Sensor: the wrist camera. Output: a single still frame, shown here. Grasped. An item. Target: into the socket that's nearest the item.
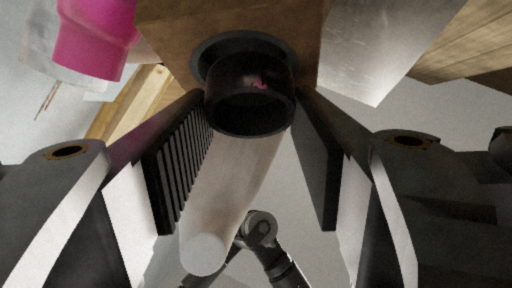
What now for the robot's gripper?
Swing the item's back end 6° further from the camera, pivoting on its leading end. Move the item 0.0022 m to the left and 0.0018 m nearer to the camera. Then slide it straight in.
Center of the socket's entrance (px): [244, 70]
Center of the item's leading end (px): [249, 81]
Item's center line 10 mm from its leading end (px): [250, 101]
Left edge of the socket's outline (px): [198, 70]
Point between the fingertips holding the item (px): [251, 112]
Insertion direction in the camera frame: [-0.02, -0.93, 0.35]
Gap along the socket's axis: 0.0038 m
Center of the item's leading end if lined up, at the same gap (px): [244, 78]
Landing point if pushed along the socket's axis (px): [249, 73]
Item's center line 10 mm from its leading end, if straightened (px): [250, 102]
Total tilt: 6°
